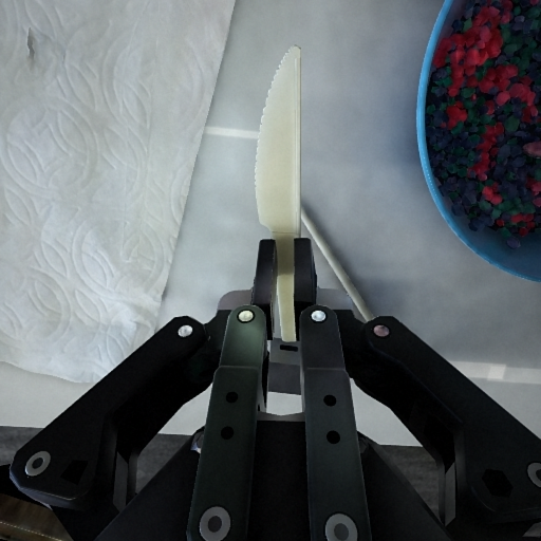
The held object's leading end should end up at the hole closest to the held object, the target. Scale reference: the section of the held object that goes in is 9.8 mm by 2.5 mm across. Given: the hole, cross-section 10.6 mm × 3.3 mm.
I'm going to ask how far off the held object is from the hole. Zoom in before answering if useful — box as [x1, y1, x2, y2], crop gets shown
[220, 300, 330, 410]
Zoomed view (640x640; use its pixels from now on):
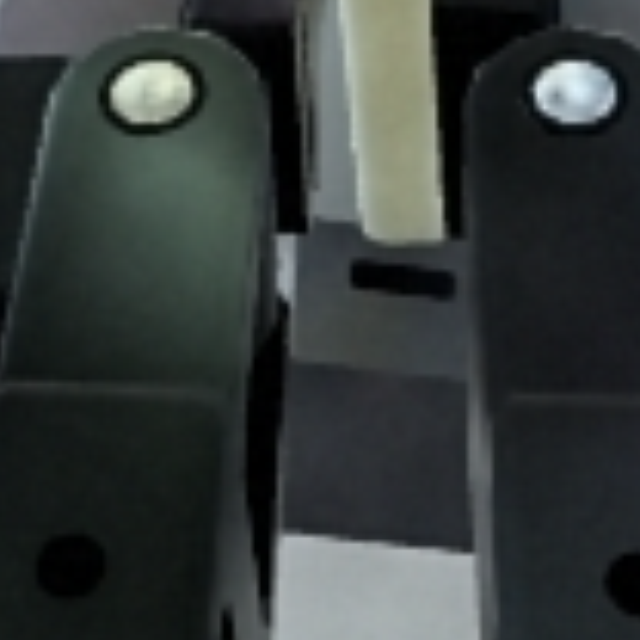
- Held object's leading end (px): (410, 234)
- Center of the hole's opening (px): (402, 279)
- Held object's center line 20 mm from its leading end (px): (406, 117)
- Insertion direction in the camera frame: [-0.15, 0.66, 0.73]
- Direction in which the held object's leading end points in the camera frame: [0.06, 0.67, 0.74]
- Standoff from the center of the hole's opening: 4 mm
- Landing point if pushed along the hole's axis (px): (402, 256)

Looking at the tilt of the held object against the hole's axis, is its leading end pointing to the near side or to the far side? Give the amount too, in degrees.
4.3° to the far side

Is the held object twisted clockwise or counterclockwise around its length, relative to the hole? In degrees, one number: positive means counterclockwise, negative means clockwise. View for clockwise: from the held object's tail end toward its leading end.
2.0

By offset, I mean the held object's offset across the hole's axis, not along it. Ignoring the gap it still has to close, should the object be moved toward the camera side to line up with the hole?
Yes

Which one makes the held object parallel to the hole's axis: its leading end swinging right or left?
Left

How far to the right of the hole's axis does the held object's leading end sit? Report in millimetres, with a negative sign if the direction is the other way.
-1
